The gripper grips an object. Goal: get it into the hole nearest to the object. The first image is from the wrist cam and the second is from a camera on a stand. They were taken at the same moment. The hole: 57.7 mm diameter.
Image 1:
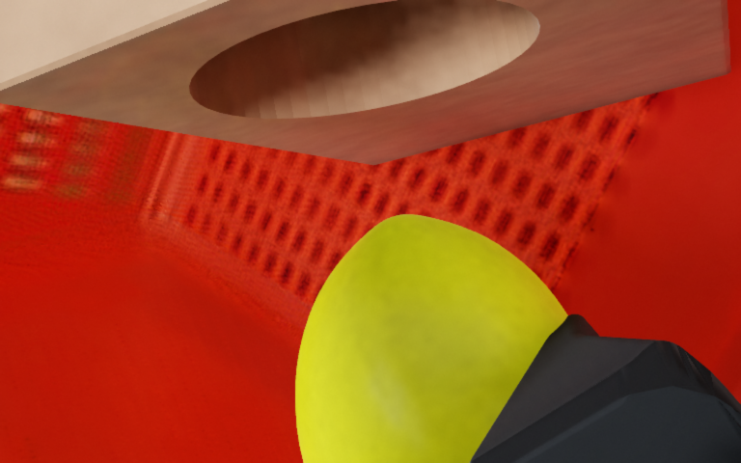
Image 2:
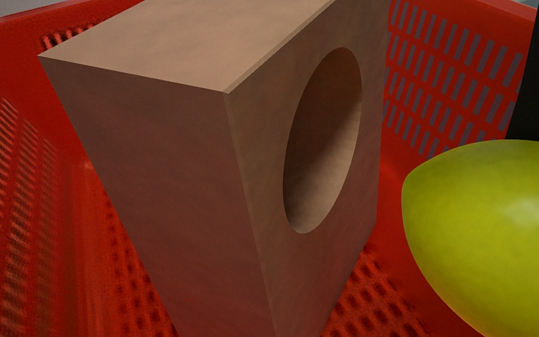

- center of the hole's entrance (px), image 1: (365, 69)
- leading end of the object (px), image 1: (395, 216)
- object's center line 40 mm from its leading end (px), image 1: (450, 425)
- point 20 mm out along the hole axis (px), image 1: (386, 186)
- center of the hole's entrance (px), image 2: (328, 143)
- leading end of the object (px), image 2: (405, 178)
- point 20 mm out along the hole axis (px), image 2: (392, 158)
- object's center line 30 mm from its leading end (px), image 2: (508, 232)
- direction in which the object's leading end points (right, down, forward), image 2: [-0.83, -0.48, 0.27]
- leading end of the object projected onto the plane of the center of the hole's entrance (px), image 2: (326, 158)
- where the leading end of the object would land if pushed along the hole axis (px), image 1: (369, 76)
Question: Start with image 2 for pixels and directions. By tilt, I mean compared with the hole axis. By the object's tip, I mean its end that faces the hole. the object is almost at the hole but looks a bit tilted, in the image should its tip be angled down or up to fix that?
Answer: its tip should be angled down.
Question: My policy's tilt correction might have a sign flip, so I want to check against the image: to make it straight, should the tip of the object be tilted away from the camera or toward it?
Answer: The tip should be tilted away from the camera.
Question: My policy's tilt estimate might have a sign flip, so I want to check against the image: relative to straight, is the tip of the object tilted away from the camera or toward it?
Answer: The tip is tilted toward the camera.
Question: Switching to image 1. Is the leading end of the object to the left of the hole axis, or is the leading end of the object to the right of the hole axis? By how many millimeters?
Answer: 0 mm
